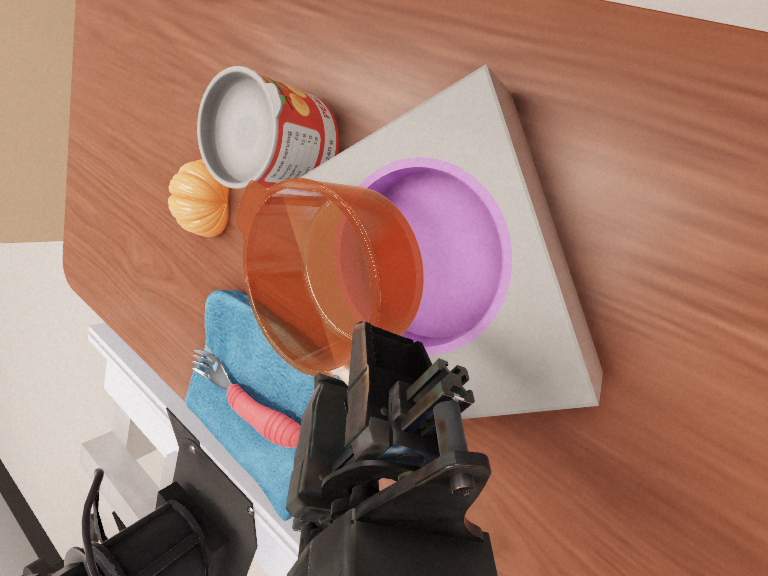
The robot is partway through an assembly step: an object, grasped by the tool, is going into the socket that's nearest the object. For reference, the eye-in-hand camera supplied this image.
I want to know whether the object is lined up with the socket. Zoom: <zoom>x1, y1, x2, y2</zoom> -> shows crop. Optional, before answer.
<zoom>130, 40, 540, 450</zoom>
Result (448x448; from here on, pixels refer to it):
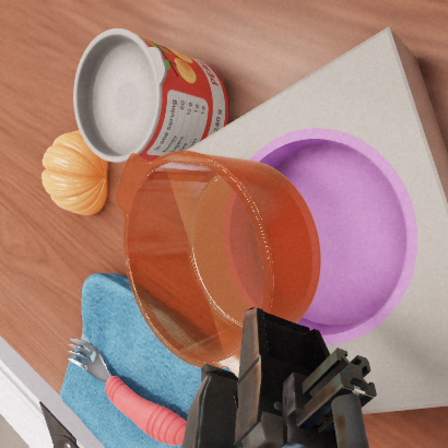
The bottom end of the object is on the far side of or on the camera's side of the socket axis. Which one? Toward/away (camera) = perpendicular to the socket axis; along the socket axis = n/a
Far side
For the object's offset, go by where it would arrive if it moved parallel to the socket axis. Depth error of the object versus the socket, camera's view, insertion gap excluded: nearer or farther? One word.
farther
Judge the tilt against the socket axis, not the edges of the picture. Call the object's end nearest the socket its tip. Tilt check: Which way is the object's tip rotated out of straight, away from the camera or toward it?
The tip is rotated 8° toward the camera.
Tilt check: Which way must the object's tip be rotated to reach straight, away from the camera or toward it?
The tip must be rotated 8° away from the camera.
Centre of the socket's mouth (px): (307, 240)
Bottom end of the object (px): (249, 250)
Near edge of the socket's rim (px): (405, 221)
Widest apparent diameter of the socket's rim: 197 px
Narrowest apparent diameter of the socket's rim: 175 px
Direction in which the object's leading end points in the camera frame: [0.62, -0.18, 0.77]
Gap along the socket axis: 5.8 mm
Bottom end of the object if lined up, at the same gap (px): (301, 241)
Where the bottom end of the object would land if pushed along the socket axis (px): (256, 249)
